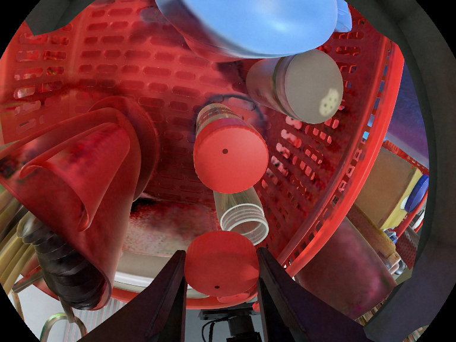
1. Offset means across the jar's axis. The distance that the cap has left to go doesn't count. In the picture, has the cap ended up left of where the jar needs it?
Yes
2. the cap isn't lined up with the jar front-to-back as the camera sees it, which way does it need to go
back, away from the camera
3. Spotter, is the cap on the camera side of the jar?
Yes
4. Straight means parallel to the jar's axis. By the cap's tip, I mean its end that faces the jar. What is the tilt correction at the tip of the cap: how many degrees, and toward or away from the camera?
14° toward the camera
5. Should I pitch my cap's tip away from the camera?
No.
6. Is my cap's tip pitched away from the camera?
Yes.
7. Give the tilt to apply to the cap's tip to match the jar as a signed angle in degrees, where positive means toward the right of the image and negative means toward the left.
-4°
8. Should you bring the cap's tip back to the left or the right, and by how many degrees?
The left, 4°
